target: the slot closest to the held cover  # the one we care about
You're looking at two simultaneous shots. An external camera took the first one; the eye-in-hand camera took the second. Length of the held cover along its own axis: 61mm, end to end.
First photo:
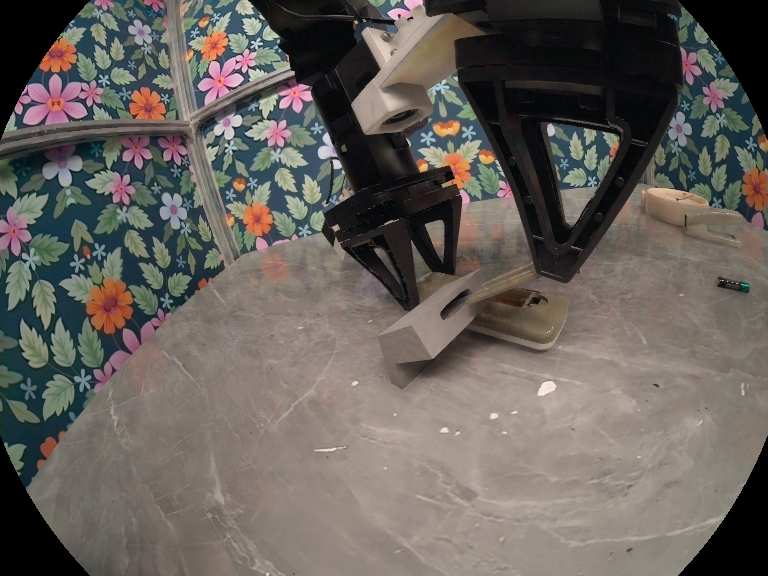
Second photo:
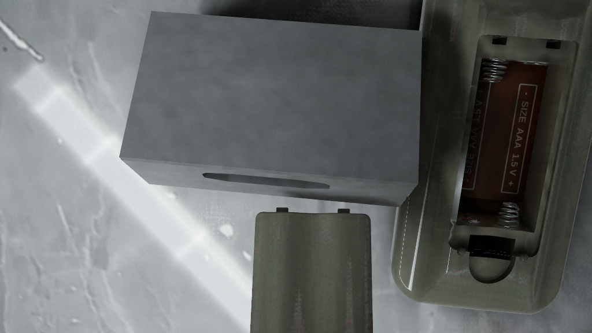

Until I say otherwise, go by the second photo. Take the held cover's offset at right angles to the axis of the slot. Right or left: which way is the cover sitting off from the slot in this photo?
right
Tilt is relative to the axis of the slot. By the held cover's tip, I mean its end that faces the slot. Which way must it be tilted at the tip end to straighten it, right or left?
right
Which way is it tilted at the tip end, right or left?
left
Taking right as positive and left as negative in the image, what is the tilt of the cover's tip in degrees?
-4°
